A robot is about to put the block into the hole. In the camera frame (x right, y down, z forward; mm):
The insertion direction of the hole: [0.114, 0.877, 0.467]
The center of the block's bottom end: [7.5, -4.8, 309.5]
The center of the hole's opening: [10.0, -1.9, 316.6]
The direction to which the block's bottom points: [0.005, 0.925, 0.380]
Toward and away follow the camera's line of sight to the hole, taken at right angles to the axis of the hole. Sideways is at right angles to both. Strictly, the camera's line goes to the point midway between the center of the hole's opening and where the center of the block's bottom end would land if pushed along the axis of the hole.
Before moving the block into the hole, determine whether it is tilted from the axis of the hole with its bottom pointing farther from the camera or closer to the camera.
Closer
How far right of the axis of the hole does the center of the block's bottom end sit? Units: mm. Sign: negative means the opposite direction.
-2
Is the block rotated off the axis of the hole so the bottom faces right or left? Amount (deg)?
6° left
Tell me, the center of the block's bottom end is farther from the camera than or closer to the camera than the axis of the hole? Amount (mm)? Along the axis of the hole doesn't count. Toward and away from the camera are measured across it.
5 mm closer
